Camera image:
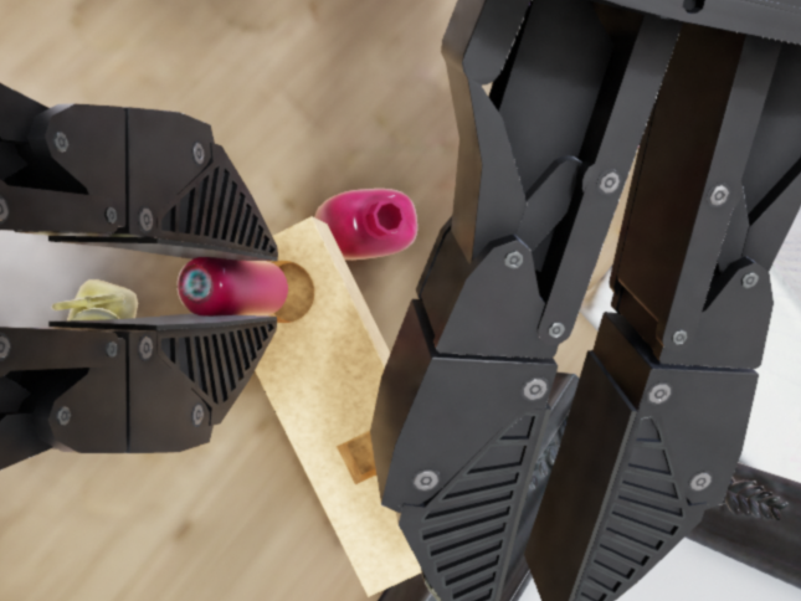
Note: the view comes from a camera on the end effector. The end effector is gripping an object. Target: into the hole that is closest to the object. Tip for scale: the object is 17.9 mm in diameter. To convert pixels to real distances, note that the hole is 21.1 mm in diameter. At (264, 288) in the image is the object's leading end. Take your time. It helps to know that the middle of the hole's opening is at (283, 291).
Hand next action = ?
Tilt the object's tail end 13° toward the camera, pivoting on its leading end. Shift the object 5.0 mm toward the camera. Then push it straight in.
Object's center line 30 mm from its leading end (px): (211, 286)
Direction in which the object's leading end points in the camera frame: [0.25, -0.07, 0.97]
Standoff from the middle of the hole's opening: 5.4 mm
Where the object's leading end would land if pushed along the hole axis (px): (269, 288)
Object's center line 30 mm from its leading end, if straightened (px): (232, 287)
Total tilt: 13°
